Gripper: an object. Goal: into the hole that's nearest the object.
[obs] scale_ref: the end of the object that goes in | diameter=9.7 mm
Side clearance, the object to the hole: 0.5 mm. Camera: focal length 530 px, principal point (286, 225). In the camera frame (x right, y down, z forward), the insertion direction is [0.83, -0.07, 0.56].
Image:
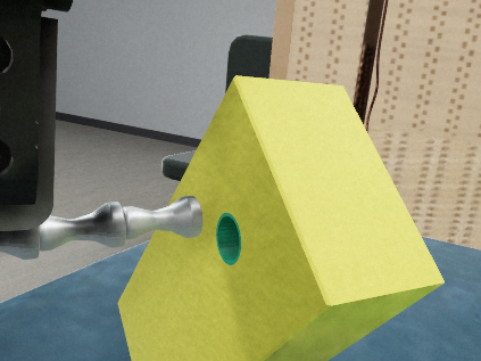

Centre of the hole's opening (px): (228, 238)
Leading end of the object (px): (195, 216)
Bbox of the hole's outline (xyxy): [217, 216, 239, 261]
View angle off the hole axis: 62 degrees
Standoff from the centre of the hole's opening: 7 mm
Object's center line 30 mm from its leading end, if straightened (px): (58, 226)
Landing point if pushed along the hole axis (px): (220, 214)
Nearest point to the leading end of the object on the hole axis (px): (202, 241)
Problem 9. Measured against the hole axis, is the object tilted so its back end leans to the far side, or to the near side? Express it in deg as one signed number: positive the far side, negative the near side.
1
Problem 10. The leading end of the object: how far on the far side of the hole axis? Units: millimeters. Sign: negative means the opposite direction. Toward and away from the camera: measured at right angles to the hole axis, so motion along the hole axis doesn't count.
3
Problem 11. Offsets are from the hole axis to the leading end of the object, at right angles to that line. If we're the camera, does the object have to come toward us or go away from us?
toward us
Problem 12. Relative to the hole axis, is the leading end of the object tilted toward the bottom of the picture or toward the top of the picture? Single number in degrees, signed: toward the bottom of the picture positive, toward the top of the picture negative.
-1
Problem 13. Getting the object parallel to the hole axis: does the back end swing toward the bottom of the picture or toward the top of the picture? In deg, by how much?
Up, 1 degree
